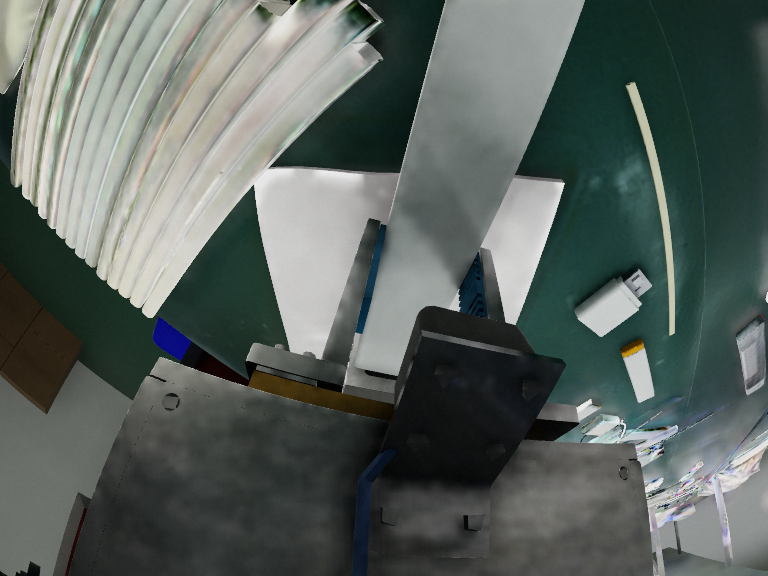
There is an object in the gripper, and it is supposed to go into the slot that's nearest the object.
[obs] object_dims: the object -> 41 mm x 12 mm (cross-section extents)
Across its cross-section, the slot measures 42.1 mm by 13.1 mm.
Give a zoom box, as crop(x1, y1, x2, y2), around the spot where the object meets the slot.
crop(240, 120, 530, 410)
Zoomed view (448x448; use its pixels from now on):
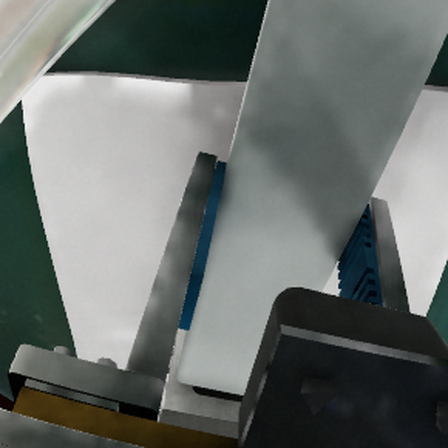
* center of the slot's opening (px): (238, 389)
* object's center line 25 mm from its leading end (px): (233, 349)
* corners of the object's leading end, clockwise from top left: (178, 358), (267, 376), (265, 399), (173, 381)
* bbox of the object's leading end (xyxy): [173, 358, 267, 399]
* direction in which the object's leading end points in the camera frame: [-0.19, 0.66, 0.72]
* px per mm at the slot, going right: 2.2
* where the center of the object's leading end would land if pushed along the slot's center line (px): (220, 383)
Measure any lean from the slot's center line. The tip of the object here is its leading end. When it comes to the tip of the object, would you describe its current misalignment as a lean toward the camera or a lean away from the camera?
Away
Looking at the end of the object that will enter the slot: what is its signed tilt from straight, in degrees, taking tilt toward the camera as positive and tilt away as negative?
-4°
